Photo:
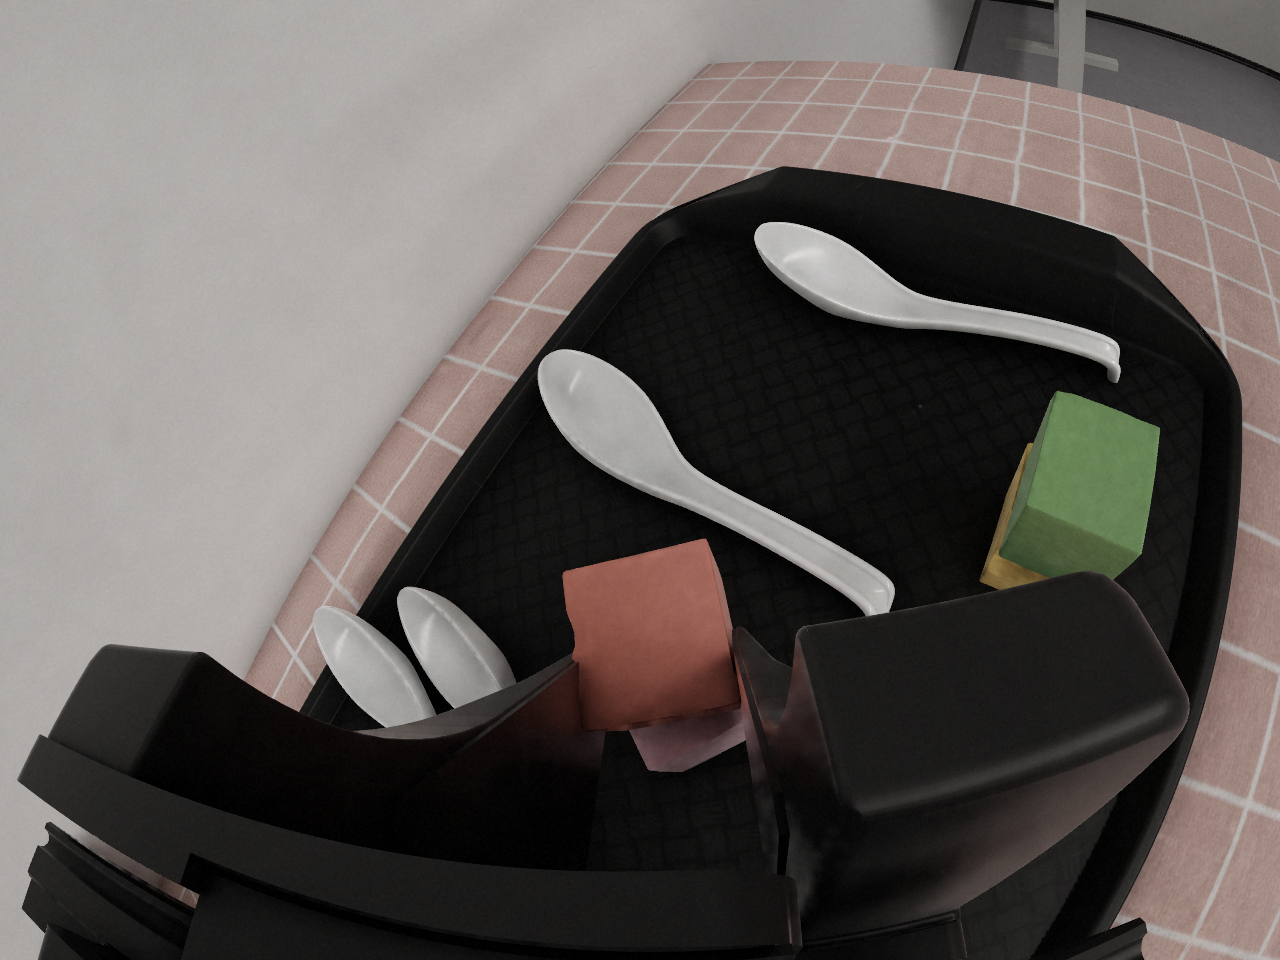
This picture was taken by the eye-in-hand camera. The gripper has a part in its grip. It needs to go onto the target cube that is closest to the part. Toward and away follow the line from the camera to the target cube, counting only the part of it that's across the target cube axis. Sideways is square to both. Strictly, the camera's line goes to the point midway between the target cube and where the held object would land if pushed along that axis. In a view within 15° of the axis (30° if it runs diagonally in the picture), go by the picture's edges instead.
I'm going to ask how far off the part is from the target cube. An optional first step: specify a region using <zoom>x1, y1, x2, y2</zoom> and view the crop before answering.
<zoom>470, 450, 890, 870</zoom>
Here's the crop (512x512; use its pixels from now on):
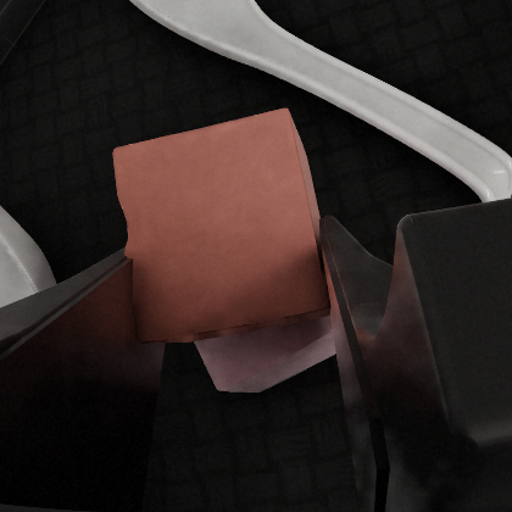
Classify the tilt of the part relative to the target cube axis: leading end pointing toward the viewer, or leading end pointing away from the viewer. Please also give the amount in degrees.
away, 8.4°
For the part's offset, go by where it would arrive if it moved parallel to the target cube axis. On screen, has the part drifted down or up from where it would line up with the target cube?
Up
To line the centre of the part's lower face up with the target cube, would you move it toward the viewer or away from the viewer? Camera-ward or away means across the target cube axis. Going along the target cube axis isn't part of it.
toward
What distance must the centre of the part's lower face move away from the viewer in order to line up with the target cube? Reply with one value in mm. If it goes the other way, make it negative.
-3.5
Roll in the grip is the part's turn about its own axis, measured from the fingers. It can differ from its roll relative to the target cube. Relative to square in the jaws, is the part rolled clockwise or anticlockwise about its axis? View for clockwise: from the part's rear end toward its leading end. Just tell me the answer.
anticlockwise
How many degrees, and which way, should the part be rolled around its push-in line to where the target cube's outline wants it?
17.0° counterclockwise.
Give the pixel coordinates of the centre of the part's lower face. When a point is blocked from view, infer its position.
(246, 247)
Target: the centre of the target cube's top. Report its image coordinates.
(250, 292)
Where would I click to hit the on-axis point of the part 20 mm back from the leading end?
(226, 234)
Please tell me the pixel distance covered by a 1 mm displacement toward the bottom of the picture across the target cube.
4.5
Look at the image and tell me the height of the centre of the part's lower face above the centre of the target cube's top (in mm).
6.7 mm
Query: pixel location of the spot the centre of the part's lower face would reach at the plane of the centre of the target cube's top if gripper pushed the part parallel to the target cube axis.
(255, 252)
